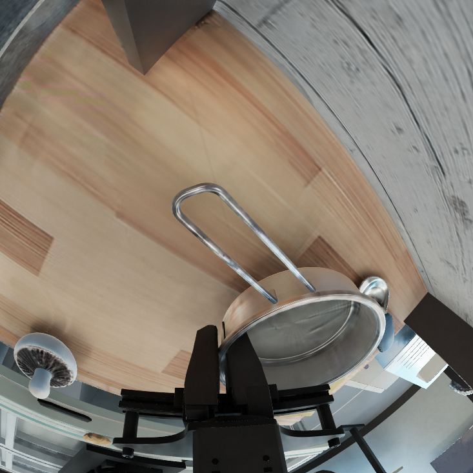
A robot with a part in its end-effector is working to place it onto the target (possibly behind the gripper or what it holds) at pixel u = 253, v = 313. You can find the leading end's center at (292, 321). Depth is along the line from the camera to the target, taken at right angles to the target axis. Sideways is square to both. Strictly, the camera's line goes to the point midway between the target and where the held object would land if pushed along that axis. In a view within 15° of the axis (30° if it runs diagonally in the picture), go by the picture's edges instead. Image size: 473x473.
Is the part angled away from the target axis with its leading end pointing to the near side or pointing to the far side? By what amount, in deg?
near side, 1°

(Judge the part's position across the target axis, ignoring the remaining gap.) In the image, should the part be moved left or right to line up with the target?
Left

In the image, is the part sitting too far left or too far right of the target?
Right

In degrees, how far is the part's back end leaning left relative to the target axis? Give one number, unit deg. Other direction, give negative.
11

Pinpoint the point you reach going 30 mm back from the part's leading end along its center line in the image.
(306, 361)

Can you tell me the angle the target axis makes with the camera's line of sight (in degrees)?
45°

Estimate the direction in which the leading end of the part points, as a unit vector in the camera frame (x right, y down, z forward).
[-0.14, -0.53, 0.84]

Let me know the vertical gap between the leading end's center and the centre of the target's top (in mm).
22.3 mm

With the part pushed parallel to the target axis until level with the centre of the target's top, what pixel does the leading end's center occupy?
(278, 300)

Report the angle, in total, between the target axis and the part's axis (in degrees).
11°
